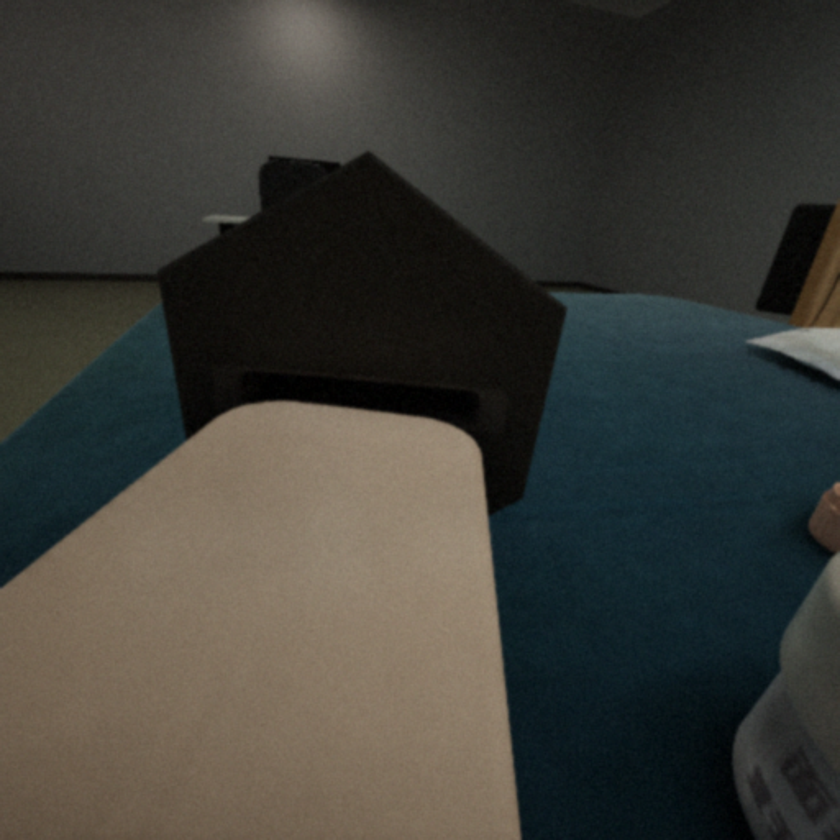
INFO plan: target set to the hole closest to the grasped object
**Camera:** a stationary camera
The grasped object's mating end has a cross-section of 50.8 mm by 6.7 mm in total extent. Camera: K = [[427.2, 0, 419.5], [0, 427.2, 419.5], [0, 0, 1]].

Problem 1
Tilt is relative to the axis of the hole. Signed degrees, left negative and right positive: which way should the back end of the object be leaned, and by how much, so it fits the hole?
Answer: +4.3°
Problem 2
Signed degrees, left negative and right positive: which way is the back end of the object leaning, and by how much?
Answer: -4.3°
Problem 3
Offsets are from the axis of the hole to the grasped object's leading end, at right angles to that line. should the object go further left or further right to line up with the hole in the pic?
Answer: further left
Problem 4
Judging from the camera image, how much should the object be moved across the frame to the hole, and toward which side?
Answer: 1.0 mm toward the left
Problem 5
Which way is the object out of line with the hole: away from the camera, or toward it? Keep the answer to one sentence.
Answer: It is out of line away from the camera.
